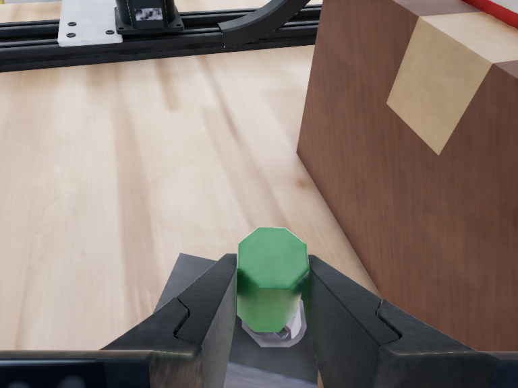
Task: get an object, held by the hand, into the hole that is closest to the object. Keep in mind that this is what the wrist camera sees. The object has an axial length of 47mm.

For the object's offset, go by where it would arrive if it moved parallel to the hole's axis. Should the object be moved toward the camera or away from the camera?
away from the camera
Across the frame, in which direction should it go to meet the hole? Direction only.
right
